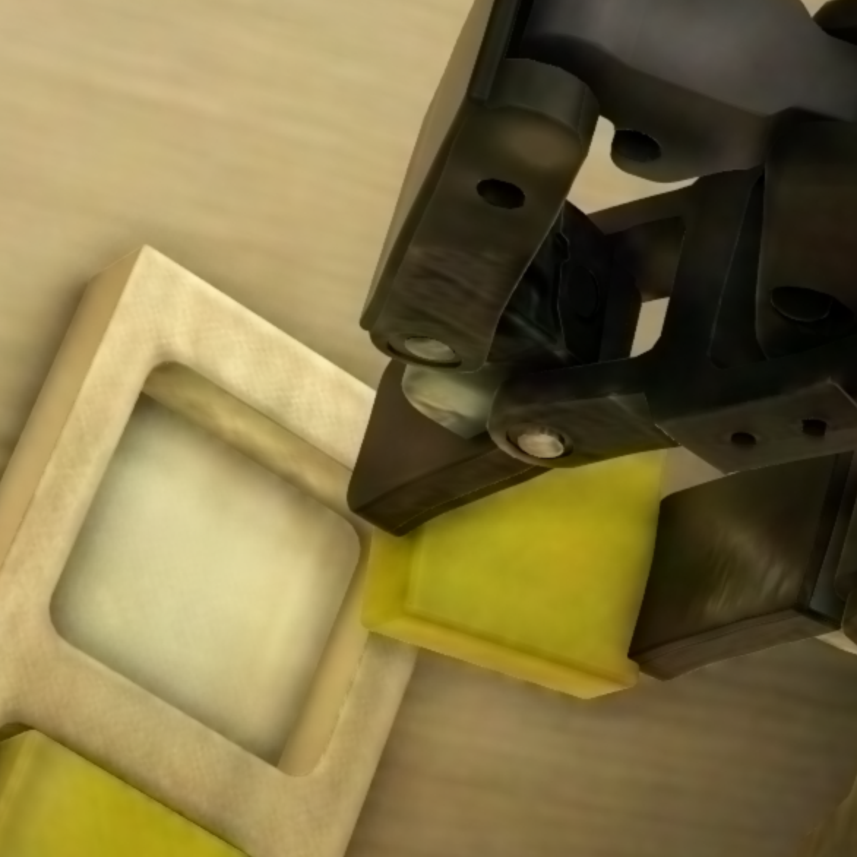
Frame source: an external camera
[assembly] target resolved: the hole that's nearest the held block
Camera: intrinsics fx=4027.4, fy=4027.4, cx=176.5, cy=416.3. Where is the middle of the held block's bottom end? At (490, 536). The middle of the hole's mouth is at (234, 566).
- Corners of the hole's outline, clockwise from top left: (158, 347), (417, 512), (311, 789), (39, 625)
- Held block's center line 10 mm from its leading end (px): (538, 520)
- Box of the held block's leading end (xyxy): [354, 369, 619, 702]
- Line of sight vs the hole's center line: 33°
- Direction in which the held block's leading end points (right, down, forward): [-0.49, 0.22, 0.85]
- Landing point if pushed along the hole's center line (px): (393, 576)

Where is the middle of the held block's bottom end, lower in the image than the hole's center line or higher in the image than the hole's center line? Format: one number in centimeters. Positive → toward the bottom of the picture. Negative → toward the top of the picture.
0.85

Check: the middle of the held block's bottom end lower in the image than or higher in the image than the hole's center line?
Lower

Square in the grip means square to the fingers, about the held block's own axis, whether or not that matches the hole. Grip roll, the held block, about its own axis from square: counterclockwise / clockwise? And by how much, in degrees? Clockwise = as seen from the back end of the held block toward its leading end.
Counterclockwise, 10°

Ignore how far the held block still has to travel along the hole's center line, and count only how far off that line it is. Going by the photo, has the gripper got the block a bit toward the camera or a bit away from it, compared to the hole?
A bit away from the camera, 20.8 mm.

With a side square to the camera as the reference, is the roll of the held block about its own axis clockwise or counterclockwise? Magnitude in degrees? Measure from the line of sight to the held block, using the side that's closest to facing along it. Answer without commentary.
Clockwise, 32°

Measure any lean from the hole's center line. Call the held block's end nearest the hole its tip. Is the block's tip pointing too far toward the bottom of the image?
No

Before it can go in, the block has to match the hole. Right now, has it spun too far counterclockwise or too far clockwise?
counterclockwise

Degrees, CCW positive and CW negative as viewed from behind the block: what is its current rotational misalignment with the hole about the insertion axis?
14°
